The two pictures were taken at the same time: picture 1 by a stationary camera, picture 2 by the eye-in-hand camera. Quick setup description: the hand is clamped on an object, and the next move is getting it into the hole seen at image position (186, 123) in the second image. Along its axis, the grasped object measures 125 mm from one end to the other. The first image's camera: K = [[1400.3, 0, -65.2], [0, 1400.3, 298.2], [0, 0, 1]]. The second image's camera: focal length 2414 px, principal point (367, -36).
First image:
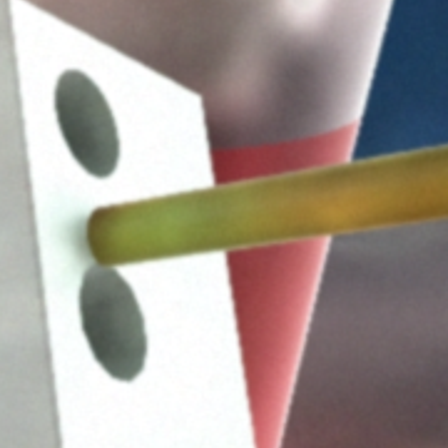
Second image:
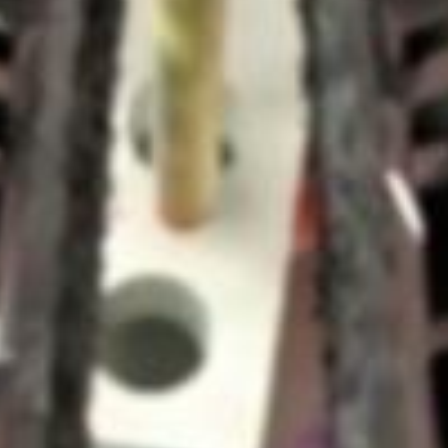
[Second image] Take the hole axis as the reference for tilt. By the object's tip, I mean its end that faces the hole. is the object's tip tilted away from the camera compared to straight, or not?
no
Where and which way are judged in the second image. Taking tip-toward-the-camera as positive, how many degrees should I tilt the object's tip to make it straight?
-7.4 degrees
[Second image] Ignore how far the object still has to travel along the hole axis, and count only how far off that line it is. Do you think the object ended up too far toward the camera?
Yes
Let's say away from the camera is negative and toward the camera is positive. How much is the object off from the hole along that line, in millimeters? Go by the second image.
+8.2 mm
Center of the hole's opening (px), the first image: (114, 322)
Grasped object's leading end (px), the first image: (103, 237)
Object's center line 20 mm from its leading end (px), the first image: (300, 204)
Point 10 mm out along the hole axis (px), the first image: (206, 296)
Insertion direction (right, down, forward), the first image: [-0.77, 0.25, 0.59]
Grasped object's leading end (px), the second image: (183, 205)
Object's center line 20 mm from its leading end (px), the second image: (188, 112)
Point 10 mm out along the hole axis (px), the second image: (189, 89)
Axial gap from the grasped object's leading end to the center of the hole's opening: 0.6 mm
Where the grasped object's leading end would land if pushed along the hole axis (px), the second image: (183, 207)
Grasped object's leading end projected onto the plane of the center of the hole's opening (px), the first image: (97, 239)
